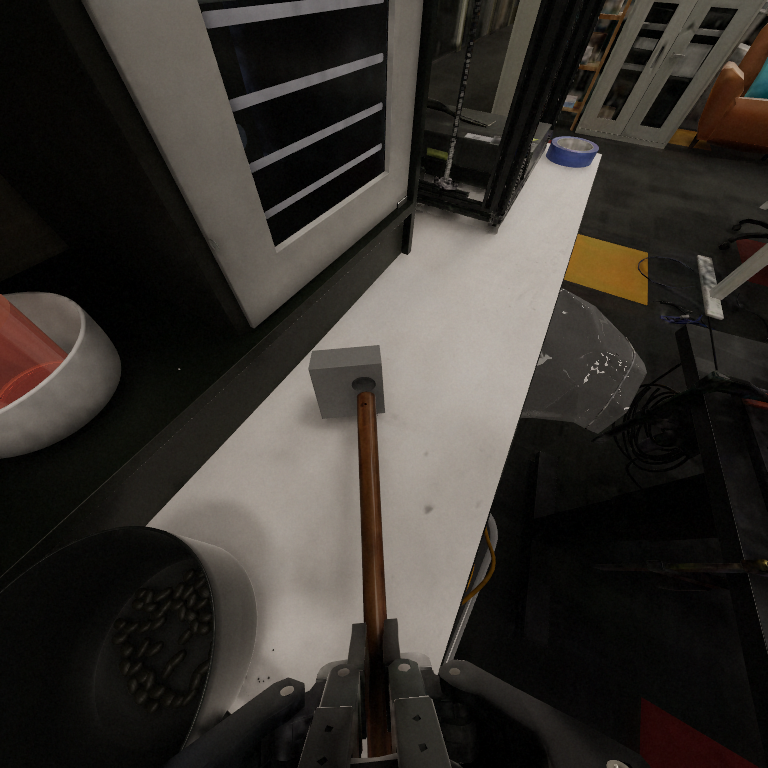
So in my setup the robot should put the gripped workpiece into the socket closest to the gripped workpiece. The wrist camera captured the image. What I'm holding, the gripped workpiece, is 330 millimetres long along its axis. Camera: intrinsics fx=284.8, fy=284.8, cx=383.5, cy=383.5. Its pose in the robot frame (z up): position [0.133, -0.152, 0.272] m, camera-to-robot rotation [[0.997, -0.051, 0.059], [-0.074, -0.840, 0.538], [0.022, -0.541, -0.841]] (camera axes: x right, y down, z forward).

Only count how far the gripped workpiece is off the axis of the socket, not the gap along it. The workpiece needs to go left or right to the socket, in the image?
Left
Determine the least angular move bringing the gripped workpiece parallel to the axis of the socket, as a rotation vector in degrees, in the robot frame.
[-7, 0, 0]
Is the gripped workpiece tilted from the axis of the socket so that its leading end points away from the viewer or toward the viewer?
Toward
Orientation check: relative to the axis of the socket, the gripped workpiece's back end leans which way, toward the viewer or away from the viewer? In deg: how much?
Away, 7 deg
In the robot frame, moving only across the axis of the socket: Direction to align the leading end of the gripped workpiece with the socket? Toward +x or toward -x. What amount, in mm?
-x, 1.6 mm
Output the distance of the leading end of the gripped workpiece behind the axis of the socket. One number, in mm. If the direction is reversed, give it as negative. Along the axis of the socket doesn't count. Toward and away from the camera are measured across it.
6.8
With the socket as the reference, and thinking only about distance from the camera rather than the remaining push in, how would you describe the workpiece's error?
Further from the camera than the target
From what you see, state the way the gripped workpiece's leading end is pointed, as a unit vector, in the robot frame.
[0.00, 0.98, -0.18]
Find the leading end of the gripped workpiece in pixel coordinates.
[365, 394]
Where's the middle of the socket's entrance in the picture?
[363, 384]
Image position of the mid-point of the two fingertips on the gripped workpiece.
[376, 645]
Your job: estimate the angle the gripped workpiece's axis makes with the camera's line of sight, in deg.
49 deg
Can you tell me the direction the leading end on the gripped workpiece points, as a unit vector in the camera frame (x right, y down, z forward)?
[-0.07, -0.73, 0.68]
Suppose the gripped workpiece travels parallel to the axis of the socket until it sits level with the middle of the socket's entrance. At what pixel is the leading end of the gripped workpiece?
[365, 390]
